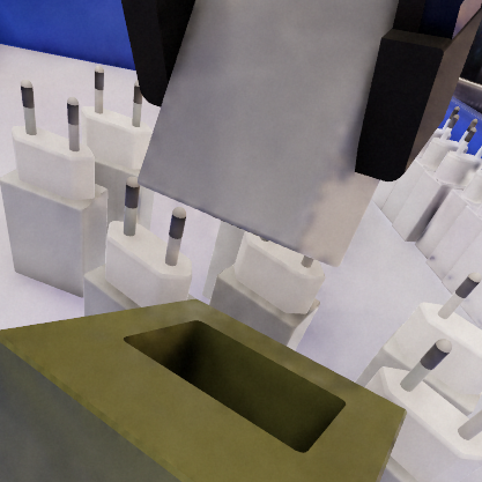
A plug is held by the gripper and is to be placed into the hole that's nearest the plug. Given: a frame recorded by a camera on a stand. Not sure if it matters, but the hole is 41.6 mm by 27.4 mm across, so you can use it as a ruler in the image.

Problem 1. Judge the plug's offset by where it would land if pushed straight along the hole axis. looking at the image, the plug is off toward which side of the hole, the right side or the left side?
the left side
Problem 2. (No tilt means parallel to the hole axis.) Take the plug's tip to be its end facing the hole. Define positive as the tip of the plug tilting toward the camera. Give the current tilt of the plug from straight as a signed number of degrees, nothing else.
6
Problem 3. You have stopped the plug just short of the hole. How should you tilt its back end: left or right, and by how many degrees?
Left, 3°
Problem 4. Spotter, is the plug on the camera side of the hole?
No
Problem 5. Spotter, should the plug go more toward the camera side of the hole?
Yes
